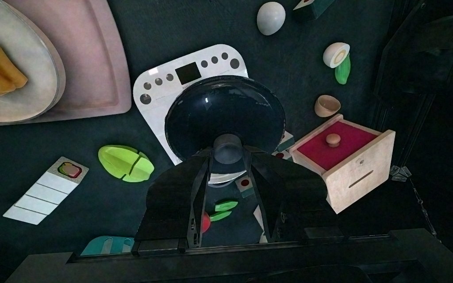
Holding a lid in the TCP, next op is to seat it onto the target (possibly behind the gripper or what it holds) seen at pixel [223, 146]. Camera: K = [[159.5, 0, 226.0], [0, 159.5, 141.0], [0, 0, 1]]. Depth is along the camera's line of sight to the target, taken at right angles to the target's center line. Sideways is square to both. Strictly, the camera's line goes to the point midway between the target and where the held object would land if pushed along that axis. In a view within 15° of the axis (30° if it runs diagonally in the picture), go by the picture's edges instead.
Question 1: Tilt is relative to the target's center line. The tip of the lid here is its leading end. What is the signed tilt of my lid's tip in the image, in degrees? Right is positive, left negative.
18°

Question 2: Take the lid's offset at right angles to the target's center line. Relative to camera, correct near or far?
Far

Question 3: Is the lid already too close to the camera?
Yes

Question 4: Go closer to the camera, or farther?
Farther.

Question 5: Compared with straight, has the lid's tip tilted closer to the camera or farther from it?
Closer to the camera.

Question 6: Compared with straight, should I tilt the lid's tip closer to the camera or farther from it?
Farther from the camera.

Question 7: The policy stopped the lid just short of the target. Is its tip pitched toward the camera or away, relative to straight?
Its tip is pitched toward the camera.
